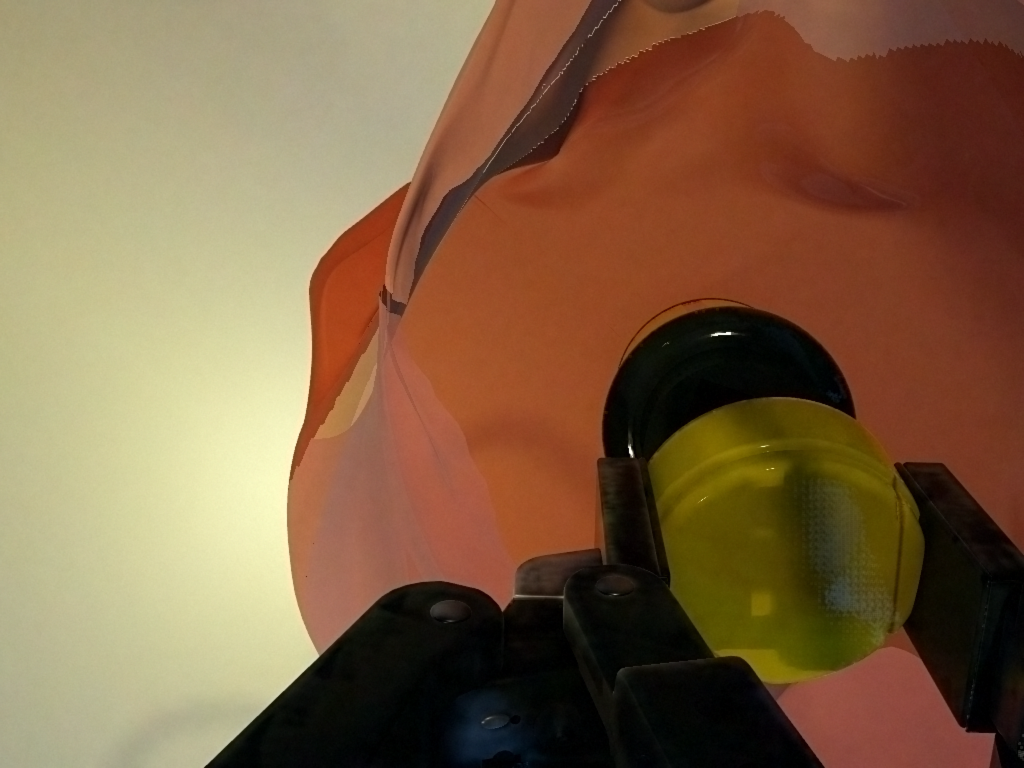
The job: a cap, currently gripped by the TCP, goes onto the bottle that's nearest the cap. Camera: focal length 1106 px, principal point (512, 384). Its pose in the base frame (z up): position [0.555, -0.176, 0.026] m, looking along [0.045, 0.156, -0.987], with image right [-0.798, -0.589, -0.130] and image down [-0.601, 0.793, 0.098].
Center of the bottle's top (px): (737, 454)
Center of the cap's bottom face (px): (763, 510)
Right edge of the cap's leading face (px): (896, 506)
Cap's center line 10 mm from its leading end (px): (775, 551)
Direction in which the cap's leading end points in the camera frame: [0.02, -0.48, 0.88]

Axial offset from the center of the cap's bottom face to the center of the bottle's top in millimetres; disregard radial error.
Hard to tell from nearly end-on: probably 8 to 29 mm. A side view would settle it.
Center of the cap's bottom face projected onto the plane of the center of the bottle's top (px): (749, 480)
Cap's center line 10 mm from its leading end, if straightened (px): (770, 525)

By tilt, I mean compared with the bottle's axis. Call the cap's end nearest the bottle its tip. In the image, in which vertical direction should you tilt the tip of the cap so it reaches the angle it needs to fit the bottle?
Down

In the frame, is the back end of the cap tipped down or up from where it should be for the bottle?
down

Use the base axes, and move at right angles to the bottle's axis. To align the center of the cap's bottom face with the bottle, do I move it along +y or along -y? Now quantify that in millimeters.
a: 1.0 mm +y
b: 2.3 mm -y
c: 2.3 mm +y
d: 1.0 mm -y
b

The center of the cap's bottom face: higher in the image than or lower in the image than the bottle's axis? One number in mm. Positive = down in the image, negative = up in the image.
4.4

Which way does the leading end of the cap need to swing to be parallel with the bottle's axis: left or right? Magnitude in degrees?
5.7 degrees right

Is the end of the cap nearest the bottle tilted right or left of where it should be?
left

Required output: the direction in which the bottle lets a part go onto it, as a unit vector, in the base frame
[0.00, 0.00, -1.00]

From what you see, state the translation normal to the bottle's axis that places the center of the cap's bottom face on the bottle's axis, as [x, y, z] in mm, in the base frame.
[4.3, -2.3, 0.0]

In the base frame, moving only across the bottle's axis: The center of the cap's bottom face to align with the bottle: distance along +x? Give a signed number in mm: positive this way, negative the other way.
4.3
